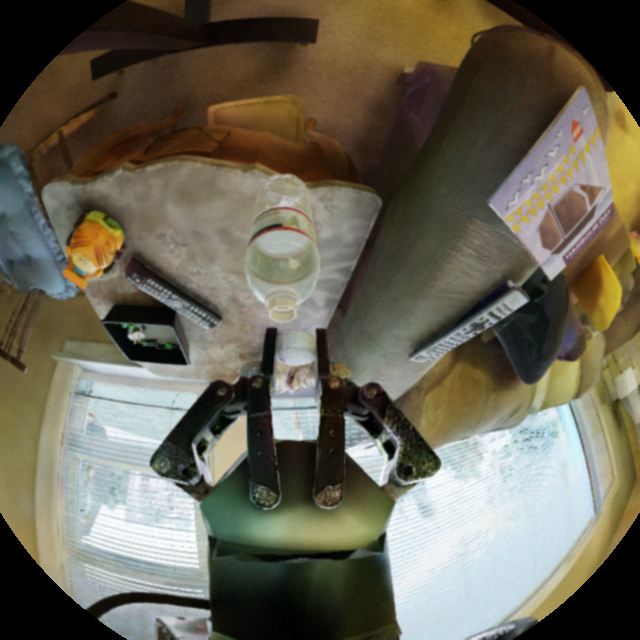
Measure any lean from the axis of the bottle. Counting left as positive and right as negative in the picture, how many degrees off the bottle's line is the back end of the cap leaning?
4°
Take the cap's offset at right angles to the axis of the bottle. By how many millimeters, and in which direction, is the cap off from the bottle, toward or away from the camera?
10 mm toward the camera
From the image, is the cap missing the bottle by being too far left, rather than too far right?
No
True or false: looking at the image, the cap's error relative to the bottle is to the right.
True
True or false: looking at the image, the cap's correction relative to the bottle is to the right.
False
